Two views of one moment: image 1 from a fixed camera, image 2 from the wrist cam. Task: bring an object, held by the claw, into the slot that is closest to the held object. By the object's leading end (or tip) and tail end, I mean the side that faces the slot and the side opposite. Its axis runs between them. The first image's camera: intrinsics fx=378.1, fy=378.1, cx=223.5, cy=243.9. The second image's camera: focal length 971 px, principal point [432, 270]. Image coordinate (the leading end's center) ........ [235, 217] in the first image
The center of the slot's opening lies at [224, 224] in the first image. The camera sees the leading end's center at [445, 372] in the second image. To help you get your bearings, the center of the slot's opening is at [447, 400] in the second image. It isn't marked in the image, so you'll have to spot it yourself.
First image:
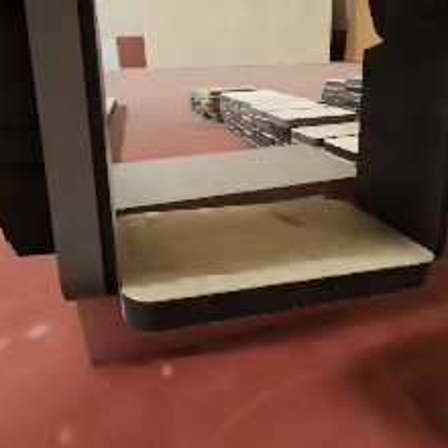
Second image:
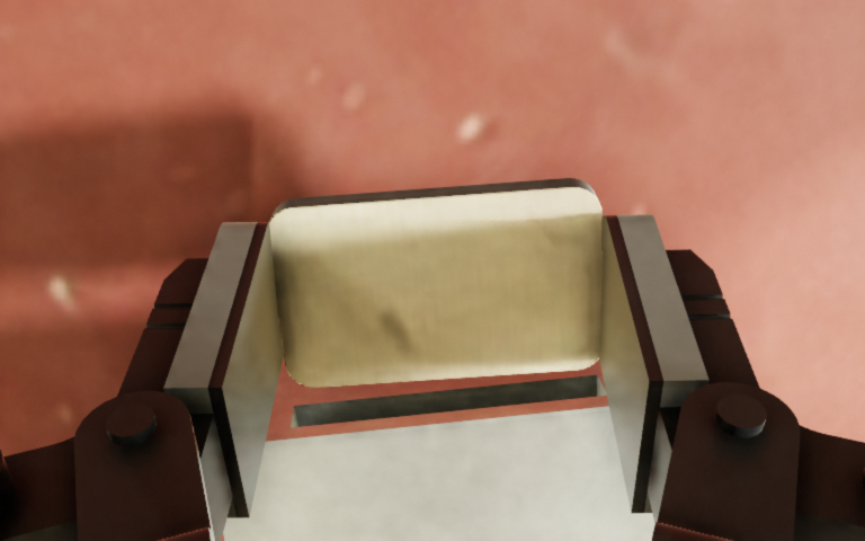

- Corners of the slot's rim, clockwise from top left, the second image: [293, 405], [597, 374], [607, 395], [290, 427]
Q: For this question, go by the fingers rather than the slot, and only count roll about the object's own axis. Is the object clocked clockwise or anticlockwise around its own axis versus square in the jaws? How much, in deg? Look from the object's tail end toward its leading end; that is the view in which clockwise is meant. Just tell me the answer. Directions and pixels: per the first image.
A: 0°
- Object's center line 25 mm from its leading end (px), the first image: [293, 280]
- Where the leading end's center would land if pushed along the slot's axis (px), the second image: [449, 415]
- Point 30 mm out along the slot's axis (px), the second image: [432, 222]
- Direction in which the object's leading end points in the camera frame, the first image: [-0.31, -0.43, 0.85]
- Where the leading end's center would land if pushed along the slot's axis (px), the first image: [223, 204]
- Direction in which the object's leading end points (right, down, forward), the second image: [0.08, 0.93, 0.37]
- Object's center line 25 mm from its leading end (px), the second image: [432, 216]
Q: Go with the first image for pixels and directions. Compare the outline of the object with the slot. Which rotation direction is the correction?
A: Counterclockwise
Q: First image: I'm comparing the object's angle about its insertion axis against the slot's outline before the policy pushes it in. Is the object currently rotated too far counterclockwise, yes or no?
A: No.
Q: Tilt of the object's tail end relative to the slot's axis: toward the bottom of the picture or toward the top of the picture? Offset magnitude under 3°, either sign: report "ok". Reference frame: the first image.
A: ok
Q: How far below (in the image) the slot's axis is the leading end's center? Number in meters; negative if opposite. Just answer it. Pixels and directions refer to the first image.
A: -0.0047
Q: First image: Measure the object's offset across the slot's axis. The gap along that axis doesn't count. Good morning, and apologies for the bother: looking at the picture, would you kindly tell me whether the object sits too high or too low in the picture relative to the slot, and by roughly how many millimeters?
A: Too high, by 4.7 mm
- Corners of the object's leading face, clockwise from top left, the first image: [116, 214], [336, 197], [332, 218], [118, 239]
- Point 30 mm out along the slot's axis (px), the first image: [283, 298]
